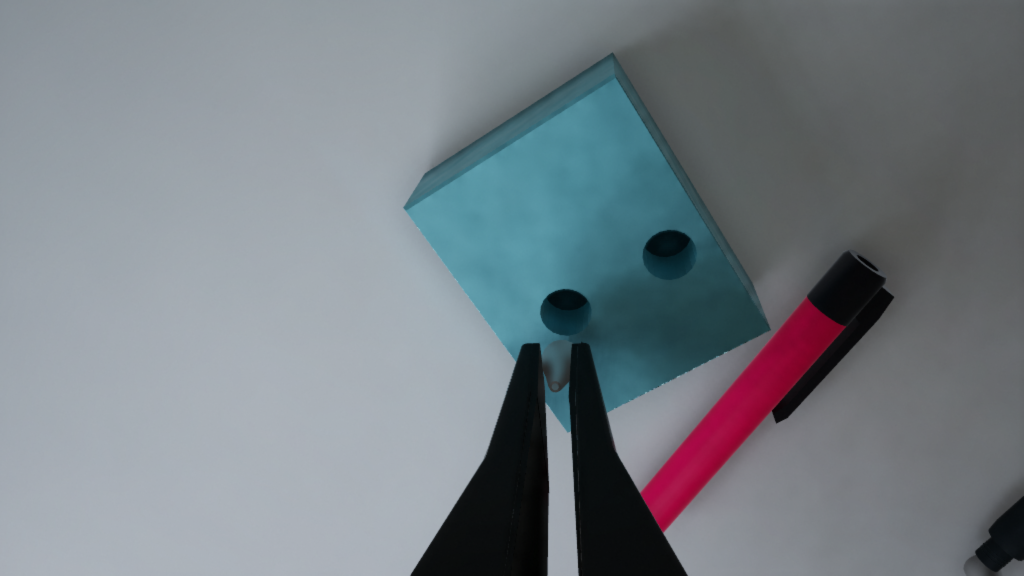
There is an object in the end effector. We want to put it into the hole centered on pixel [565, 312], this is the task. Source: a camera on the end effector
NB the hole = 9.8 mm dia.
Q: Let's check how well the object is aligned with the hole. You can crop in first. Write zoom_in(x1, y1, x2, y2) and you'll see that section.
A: zoom_in(510, 250, 710, 450)
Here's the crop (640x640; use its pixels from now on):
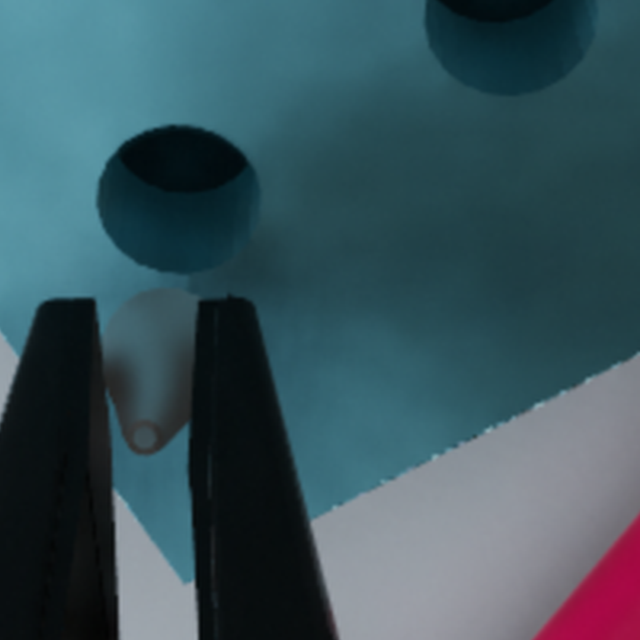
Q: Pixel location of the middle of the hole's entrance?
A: (179,200)
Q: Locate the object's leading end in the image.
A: (166,350)
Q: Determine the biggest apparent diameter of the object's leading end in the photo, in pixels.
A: 130 px
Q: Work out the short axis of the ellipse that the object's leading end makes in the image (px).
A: 125 px
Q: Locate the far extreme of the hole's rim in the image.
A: (172,274)
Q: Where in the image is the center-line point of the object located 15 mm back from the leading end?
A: (148,416)
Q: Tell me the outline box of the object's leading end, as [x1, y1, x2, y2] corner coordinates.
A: [102, 288, 230, 413]
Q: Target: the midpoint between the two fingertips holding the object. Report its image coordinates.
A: (172,465)
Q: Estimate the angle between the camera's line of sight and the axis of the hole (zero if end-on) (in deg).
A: 26°
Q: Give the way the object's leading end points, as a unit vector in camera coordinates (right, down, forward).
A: [0.12, -0.16, 0.98]
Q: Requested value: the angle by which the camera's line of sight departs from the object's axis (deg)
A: 14°
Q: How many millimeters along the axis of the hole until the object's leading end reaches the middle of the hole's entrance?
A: 4.2 mm
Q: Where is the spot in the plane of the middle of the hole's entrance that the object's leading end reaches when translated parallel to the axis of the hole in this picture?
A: (169,318)
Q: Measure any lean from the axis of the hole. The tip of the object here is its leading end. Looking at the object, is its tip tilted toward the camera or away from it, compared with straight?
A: away
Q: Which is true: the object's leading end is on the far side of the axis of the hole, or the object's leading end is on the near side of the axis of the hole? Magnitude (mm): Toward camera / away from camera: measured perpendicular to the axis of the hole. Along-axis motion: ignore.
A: Far side, 8.0 mm
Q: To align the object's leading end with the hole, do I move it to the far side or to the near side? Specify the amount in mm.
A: Near side, 8.0 mm
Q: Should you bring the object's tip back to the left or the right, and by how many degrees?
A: The left, 3°
